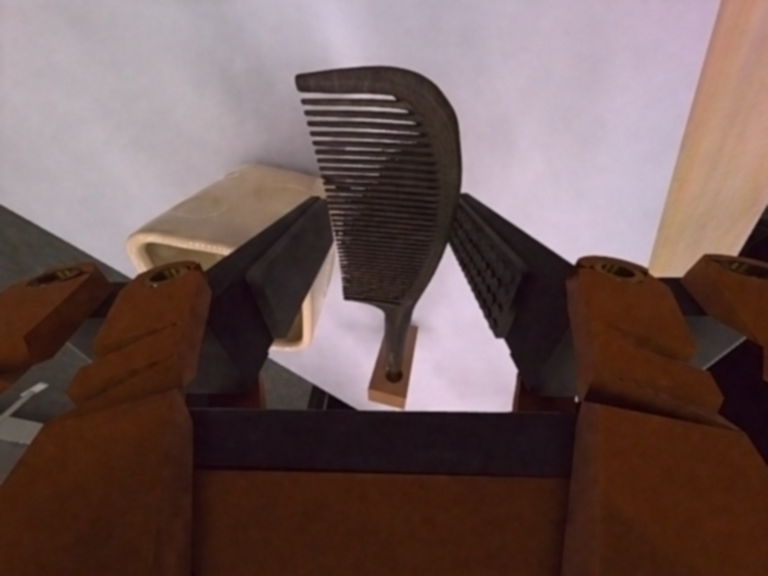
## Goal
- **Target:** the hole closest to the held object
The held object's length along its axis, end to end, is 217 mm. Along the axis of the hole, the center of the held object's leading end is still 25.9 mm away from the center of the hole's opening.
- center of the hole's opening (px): (393, 374)
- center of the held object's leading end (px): (393, 364)
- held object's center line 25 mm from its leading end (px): (394, 354)
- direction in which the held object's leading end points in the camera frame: [-0.01, 0.64, 0.77]
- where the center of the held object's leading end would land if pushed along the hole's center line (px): (392, 376)
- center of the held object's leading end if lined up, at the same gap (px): (394, 362)
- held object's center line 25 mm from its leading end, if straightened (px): (393, 351)
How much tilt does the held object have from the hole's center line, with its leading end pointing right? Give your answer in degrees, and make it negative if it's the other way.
-1
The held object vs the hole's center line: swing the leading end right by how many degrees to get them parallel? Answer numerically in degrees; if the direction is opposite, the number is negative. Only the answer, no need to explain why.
+1
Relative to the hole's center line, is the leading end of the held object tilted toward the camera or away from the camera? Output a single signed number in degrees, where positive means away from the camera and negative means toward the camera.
+7
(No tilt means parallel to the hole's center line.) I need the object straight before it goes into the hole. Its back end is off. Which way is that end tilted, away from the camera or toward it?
Toward the camera.
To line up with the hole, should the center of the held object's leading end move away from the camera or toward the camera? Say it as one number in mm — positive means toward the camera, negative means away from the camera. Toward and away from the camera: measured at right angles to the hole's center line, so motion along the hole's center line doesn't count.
-2.8
